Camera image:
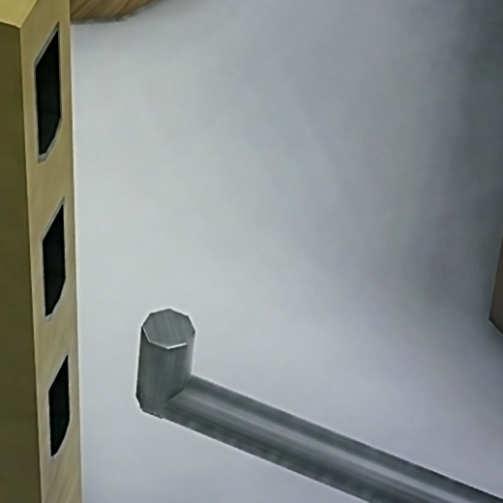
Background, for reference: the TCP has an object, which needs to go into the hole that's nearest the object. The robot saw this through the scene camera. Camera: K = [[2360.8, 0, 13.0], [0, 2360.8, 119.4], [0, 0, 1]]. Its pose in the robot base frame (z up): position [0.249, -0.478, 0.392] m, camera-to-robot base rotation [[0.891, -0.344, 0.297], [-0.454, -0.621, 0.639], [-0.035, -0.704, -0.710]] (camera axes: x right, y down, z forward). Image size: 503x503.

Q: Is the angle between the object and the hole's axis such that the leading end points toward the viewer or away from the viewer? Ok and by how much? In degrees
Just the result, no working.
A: Away, 1°
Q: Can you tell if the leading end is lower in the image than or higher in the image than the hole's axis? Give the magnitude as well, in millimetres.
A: Lower, 9 mm
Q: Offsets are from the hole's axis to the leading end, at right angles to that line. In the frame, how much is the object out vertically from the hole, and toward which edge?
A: 9 mm, toward the bottom edge
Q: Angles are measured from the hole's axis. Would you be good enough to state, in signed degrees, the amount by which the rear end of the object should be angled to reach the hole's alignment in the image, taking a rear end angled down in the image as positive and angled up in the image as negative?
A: -5°
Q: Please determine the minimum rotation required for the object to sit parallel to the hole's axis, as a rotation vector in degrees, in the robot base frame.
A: [-2, -2, 4]
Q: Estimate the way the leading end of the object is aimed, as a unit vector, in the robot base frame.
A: [-0.59, 0.81, 0.04]
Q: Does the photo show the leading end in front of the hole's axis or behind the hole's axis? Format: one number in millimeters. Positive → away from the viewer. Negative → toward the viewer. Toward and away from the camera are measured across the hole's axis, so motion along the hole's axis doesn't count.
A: 2
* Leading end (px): (142, 357)
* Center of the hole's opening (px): (54, 264)
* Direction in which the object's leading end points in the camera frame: [-0.89, -0.33, 0.31]
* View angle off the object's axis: 77°
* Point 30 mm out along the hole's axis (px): (253, 323)
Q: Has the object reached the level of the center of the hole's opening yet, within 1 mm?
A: No
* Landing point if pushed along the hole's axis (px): (40, 326)
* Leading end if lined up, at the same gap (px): (157, 294)
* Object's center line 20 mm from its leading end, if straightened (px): (276, 398)
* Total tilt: 5°
